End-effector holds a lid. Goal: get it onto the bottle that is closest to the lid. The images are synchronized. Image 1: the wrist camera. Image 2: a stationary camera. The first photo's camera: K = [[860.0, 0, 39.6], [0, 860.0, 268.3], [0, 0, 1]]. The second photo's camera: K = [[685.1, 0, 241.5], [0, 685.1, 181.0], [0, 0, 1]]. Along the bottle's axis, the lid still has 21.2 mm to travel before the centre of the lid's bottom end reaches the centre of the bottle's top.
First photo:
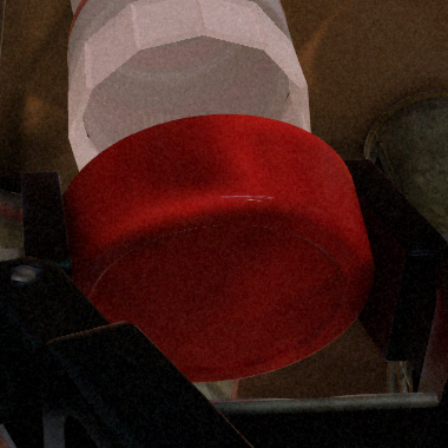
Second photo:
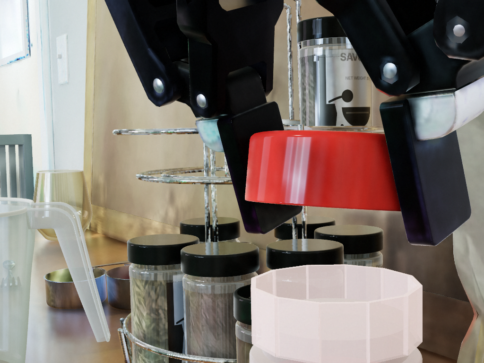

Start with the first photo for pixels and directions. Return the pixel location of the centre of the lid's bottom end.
(202, 222)
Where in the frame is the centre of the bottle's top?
(189, 137)
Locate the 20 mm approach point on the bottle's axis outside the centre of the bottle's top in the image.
(200, 202)
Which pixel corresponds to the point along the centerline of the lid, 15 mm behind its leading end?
(211, 286)
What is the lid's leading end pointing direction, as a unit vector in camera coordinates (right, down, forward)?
[0.01, -0.79, 0.62]
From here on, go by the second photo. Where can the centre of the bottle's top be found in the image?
(334, 281)
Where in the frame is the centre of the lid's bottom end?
(340, 205)
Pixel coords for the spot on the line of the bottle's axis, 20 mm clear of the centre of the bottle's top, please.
(333, 211)
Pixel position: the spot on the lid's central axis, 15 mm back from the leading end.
(343, 153)
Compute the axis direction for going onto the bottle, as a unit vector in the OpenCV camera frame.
[0.02, 1.00, 0.08]
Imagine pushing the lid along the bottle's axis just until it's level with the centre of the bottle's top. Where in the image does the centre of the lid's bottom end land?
(340, 279)
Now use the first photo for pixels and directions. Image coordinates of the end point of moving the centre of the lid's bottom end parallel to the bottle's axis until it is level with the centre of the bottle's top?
(190, 153)
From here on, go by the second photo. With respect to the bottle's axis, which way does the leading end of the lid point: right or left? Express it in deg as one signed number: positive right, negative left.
-4
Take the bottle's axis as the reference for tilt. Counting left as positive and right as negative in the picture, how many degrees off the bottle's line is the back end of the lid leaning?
-4°
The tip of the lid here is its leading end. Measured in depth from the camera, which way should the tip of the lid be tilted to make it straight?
Away from the camera
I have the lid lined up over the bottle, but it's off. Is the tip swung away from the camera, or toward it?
Toward the camera.
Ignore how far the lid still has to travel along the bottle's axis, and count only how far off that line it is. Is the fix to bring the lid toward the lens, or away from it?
Toward the lens, 3.4 mm.
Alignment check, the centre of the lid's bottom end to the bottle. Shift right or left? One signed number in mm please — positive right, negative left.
-1.9
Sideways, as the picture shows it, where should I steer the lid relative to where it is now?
Further left
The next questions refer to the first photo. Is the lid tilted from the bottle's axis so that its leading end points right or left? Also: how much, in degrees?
right, 1°
